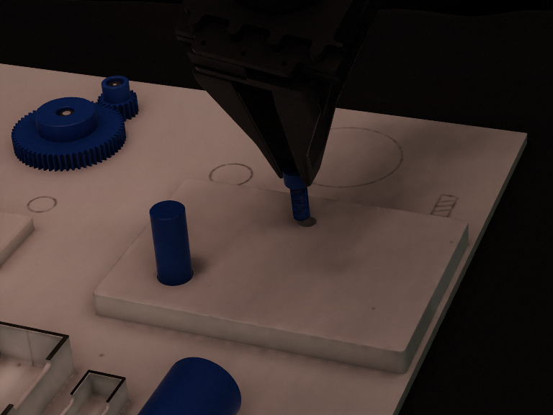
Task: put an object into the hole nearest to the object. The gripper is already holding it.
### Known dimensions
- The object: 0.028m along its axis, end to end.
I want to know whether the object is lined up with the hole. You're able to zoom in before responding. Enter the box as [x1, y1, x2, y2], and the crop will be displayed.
[250, 150, 350, 250]
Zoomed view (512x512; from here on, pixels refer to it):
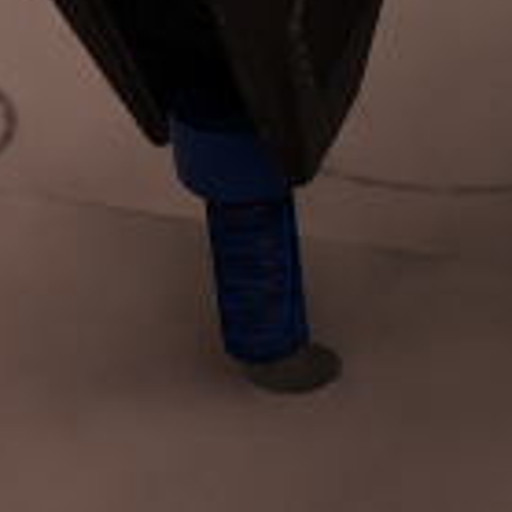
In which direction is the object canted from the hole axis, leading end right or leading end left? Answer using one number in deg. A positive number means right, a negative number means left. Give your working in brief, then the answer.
Leading end at [265, 337]
20 mm back along its center line: [244, 166]
If it were straight, that would be at [253, 158]
The difference has a component of 10.0 px left
At about 10.74 px/mm, that's 10.0 / 10.74 = 0.9 mm
Its upper end leans asin(0.9 / 20) = 3° that way, so its leading end points right
Answer: 3
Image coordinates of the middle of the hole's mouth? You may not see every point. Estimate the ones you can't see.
[292, 366]
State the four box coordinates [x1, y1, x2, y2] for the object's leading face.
[222, 311, 308, 364]
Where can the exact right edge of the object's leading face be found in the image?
[309, 333]
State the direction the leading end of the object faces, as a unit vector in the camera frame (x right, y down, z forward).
[0.11, 0.80, 0.59]
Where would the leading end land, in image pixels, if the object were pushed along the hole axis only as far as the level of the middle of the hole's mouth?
[267, 369]
